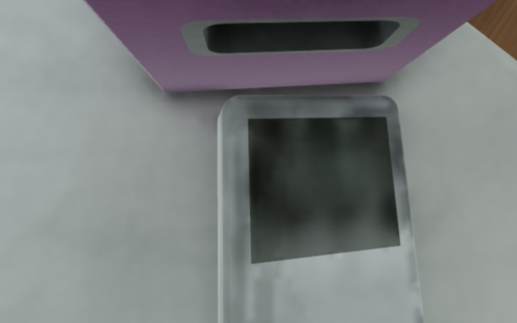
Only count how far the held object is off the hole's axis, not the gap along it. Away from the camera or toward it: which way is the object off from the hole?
toward
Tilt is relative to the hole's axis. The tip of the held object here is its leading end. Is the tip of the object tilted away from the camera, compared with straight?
Yes
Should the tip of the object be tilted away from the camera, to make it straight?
No
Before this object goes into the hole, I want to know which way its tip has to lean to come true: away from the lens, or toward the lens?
Toward the lens
